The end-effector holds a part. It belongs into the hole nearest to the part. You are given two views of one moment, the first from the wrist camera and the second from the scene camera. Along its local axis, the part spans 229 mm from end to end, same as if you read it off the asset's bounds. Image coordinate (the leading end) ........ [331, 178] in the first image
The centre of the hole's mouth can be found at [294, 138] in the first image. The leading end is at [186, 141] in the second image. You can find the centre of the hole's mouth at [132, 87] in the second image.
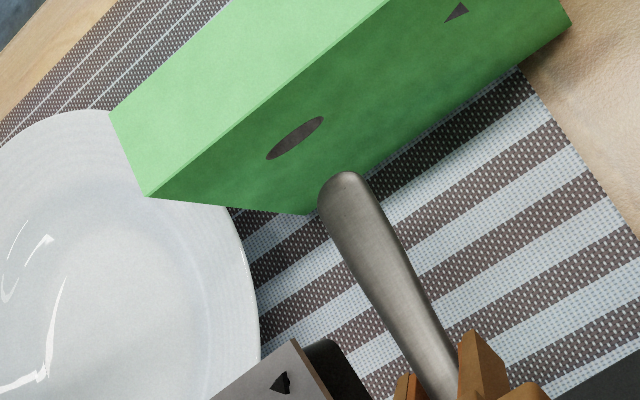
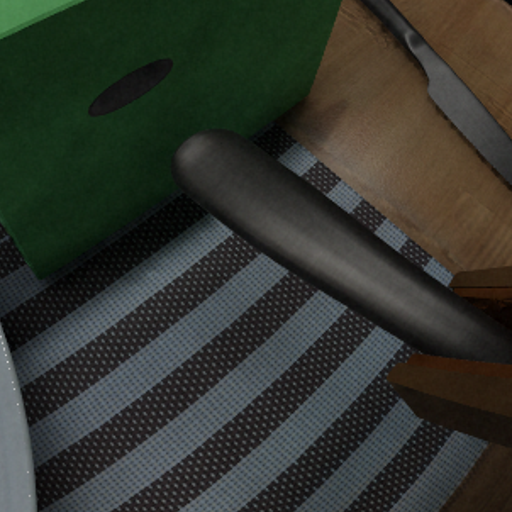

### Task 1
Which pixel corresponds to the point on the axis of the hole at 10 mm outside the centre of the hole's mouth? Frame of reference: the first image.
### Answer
[307, 163]
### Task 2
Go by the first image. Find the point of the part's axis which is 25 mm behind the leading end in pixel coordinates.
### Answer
[365, 240]
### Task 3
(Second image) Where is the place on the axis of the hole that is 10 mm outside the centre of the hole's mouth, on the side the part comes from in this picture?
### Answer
[158, 114]
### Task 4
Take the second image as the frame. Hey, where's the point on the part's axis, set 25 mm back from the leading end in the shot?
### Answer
[270, 205]
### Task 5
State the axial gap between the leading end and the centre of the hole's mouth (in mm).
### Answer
17
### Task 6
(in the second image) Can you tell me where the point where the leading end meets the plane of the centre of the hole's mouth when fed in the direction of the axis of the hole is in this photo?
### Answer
[141, 96]
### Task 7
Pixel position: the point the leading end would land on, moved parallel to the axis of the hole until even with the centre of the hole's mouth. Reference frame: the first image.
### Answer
[308, 136]
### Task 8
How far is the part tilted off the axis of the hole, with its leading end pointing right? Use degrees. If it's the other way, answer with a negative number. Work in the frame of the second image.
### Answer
-6
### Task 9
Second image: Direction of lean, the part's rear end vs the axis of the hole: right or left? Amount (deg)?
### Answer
6° right
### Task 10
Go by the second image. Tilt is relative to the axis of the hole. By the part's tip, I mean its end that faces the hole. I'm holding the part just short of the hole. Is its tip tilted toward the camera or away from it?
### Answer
Away from the camera.
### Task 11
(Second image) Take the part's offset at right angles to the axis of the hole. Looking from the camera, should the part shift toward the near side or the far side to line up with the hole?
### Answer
Near side
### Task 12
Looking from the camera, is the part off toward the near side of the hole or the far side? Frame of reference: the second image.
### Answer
Far side
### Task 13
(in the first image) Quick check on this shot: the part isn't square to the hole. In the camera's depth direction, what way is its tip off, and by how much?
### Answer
Away from the camera, 8°
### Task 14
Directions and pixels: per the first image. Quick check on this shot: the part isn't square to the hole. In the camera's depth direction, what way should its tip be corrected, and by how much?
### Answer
Toward the camera, 8°
